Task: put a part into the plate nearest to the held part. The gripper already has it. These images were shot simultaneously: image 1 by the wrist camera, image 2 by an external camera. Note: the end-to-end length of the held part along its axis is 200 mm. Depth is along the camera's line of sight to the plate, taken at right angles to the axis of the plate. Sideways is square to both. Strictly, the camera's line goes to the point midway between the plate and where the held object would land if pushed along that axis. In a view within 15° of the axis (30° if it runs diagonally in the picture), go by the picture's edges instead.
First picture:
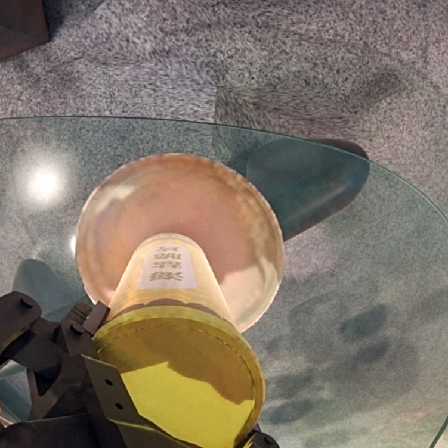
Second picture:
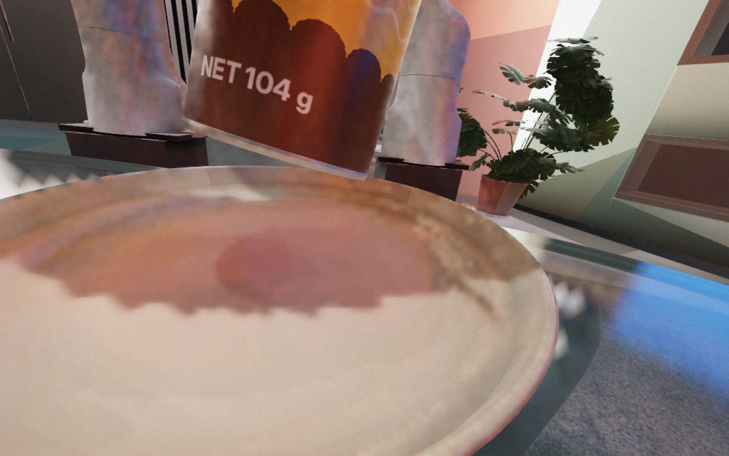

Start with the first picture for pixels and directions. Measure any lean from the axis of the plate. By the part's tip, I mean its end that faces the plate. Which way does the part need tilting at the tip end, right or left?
Right
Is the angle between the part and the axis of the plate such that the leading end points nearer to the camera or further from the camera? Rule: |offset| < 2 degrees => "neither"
further
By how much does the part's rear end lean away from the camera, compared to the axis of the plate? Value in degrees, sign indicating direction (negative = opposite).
-13
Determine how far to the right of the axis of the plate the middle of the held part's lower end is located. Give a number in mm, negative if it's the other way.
-1.6
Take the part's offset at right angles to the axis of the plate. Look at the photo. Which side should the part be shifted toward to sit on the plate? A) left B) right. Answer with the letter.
B
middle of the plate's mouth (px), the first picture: [175, 261]
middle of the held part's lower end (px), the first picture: [168, 271]
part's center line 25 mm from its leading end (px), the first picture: [168, 279]
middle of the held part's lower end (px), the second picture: [284, 154]
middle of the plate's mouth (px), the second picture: [288, 211]
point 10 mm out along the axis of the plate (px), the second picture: [288, 188]
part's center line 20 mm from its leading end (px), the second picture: [296, 101]
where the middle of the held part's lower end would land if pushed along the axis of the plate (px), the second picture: [284, 210]
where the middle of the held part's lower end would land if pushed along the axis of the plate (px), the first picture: [173, 261]
